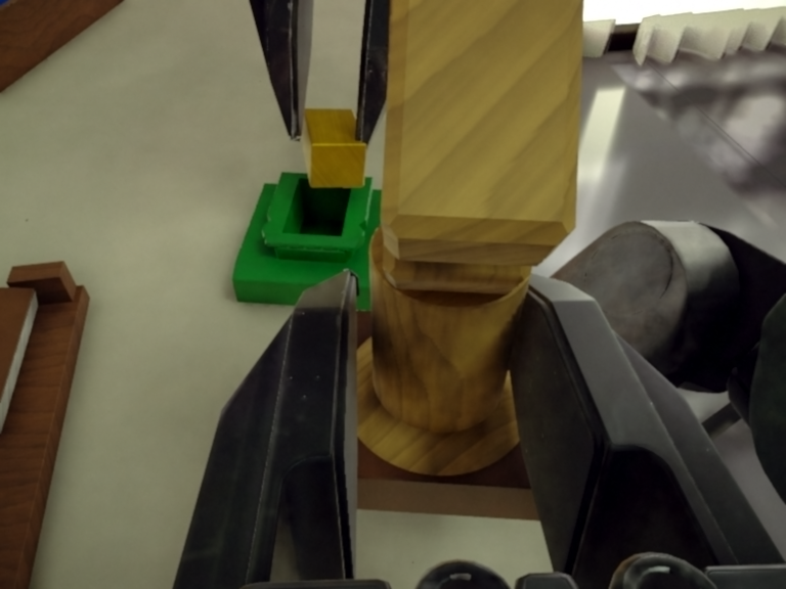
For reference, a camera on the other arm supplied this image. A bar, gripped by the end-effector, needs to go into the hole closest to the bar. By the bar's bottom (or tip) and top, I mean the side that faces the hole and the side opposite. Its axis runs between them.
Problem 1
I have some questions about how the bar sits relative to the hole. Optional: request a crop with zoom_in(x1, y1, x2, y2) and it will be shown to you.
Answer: zoom_in(190, 80, 400, 290)
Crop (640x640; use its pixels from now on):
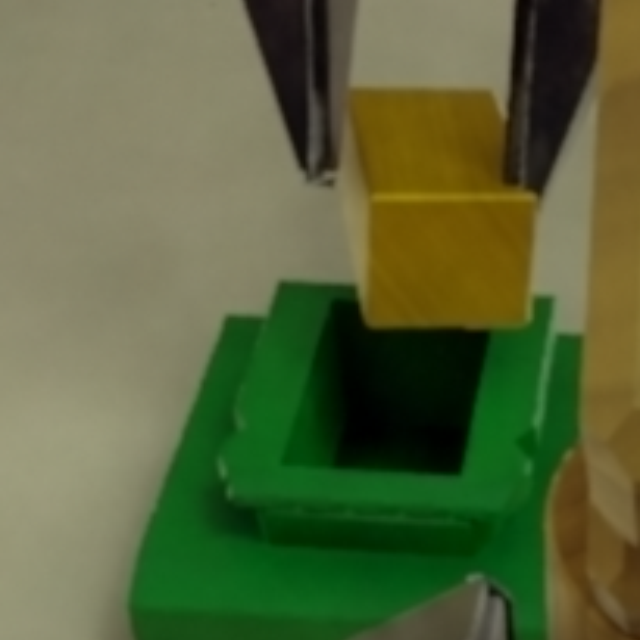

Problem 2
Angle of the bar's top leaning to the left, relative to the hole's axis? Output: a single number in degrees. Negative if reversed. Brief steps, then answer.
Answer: Bottom at (432, 269)
10 mm back along its center line: (435, 177)
If it were straight, that would be at (426, 183)
The difference has a component of 9.6 px to the right
At about 10.2 px/mm, that's 9.6 / 10.2 = 0.9 mm
Its top leans asin(0.9 / 10) = 5° that way, so its bottom points to the left
=> -5

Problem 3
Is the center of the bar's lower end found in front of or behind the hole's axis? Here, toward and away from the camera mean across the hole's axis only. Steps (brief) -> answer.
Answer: Bottom at (432, 269), hole at (392, 383)
Gap along the axis ≈ 6.1 mm
Pushed straight in, it lands at (435, 318)
Its miss has a component of 62.5 px away from the viewer
Scale that way ≈ 5.87 px/mm
Offset = 62.5 / 5.87 = 10.6 mm
=> Behind

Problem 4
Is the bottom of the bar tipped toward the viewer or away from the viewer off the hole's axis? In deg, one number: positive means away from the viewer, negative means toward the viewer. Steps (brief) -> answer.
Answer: Bottom at (432, 269)
10 mm back along its center line: (435, 177)
If it were straight, that would be at (426, 183)
The difference has a component of 6.4 px away from the viewer
At about 5.47 px/mm, that's 6.4 / 5.47 = 1.2 mm
Its top leans asin(1.2 / 10) = 7° that way, so its bottom points toward the viewer
=> -7

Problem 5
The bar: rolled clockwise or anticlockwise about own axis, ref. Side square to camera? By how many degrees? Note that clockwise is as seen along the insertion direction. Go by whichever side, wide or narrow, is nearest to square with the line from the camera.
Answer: 8° anticlockwise

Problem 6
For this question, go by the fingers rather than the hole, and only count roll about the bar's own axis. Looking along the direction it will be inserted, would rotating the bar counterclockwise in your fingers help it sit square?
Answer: No

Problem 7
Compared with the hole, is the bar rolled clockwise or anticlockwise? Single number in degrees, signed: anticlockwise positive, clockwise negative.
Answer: 15

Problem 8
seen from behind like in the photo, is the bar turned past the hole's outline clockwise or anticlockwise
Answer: anticlockwise

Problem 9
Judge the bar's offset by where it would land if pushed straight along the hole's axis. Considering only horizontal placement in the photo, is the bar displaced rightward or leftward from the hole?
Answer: It's displaced rightward.

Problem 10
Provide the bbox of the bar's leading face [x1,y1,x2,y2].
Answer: [341, 212, 530, 333]

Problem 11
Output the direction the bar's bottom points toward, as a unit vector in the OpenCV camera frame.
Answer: [-0.10, 0.78, 0.62]

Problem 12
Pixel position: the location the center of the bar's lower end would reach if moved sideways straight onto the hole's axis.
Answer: (388, 333)

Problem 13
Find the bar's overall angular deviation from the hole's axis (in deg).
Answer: 9
